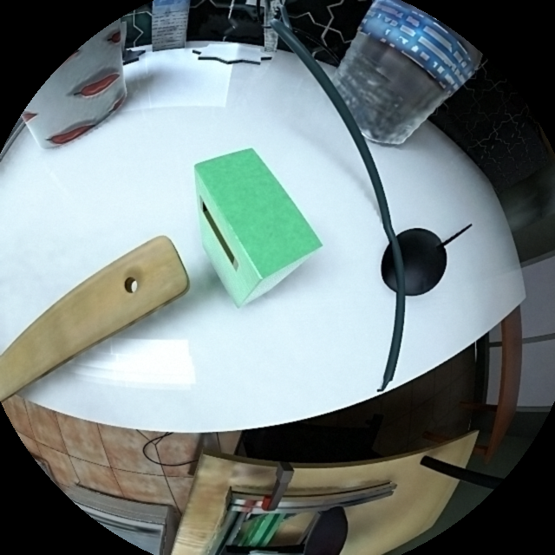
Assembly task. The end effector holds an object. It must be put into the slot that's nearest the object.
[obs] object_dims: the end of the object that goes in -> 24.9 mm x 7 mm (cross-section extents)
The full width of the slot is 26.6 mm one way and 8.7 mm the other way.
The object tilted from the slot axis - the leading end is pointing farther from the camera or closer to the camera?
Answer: closer

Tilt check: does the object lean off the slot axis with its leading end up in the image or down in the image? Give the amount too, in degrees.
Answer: 0°

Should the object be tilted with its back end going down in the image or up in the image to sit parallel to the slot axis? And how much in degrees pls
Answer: 0°

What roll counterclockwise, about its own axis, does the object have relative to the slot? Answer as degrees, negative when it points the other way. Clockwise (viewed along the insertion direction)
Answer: -4

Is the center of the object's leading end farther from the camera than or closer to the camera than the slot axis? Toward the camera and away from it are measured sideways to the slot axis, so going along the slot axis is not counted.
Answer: farther

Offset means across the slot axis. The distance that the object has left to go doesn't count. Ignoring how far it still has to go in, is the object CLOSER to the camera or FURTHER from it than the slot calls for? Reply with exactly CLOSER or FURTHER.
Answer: FURTHER

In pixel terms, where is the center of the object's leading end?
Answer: [180, 259]

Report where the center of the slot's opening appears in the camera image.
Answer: [217, 232]

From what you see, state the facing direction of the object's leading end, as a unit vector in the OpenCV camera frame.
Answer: [0.82, -0.46, 0.33]

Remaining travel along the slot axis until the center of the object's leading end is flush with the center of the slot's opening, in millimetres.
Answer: 17 mm

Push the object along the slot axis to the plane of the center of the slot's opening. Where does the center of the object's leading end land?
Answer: [218, 240]
